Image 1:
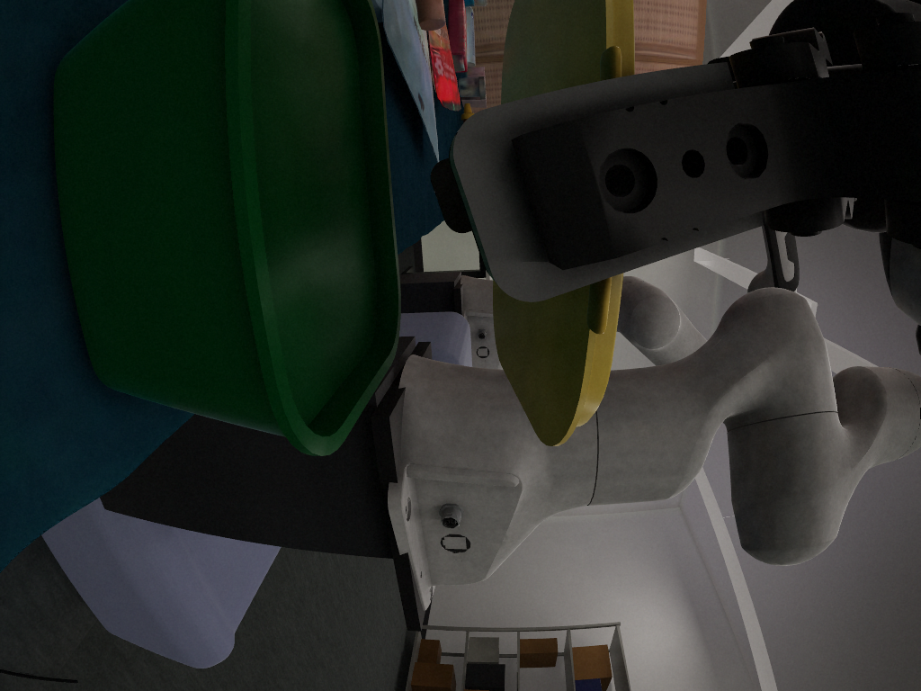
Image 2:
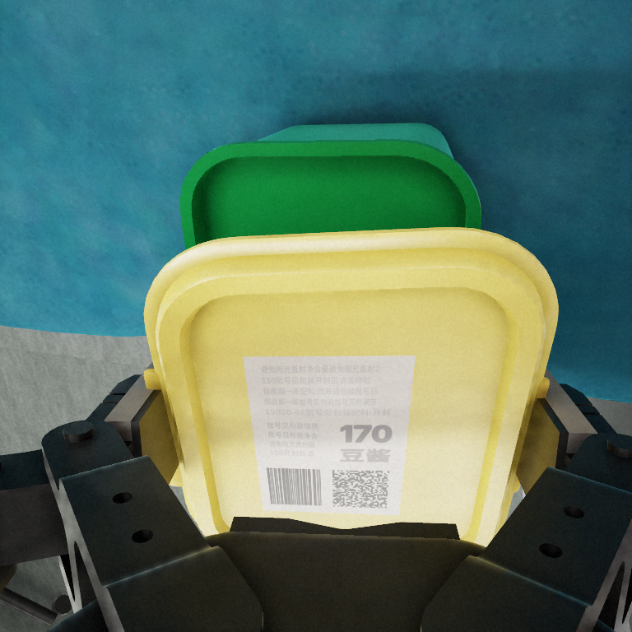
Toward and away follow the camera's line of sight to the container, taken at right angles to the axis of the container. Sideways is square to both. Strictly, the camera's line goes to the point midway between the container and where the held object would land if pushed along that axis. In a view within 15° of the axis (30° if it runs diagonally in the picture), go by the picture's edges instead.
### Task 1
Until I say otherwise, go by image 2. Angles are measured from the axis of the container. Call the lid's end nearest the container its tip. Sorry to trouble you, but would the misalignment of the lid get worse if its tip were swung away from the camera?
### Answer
No
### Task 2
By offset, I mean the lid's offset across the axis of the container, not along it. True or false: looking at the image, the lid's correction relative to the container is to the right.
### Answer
False
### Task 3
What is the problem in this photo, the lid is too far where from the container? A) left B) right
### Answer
B
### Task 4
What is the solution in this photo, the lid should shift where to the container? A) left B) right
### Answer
A
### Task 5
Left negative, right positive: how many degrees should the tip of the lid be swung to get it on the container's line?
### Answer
11°
